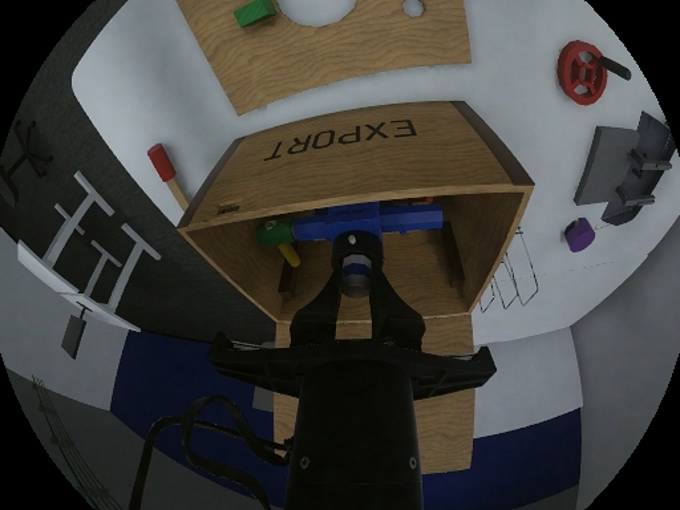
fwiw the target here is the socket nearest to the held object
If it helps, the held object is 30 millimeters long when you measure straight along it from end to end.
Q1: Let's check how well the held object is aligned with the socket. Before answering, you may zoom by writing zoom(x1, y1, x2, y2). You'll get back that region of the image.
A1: zoom(300, 200, 440, 340)
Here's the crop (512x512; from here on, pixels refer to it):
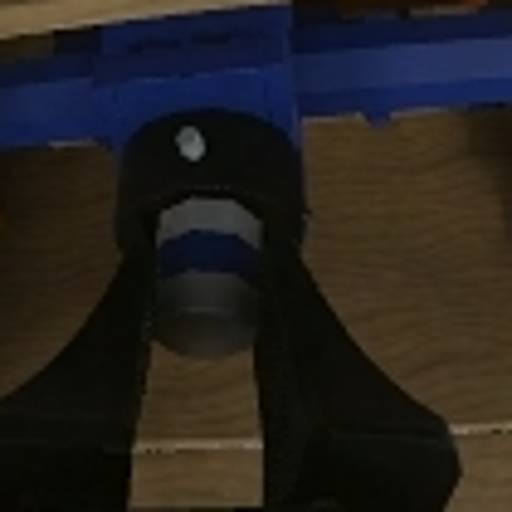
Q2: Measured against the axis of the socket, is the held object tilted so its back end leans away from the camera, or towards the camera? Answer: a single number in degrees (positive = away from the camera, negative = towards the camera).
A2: -0.4
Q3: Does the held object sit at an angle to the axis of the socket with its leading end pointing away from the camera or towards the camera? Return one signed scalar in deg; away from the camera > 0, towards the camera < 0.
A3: 0.4
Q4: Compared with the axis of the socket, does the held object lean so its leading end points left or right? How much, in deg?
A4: right, 0.1 deg
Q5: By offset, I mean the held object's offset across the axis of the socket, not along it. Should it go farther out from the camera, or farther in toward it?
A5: Farther out from the camera, 10.5 mm.
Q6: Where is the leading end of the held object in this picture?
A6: (208, 221)
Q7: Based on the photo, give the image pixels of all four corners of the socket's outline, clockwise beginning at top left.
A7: (135, 212), (261, 202), (275, 272), (163, 280)
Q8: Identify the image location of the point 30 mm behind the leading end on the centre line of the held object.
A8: (204, 340)
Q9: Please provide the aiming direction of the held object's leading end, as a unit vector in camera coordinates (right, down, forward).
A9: [0.06, -0.81, 0.59]
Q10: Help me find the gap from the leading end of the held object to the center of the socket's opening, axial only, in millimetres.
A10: 0.7 mm
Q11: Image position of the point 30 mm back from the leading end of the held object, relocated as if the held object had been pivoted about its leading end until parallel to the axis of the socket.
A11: (204, 340)
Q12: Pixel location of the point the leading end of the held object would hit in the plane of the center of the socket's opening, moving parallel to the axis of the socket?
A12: (208, 218)
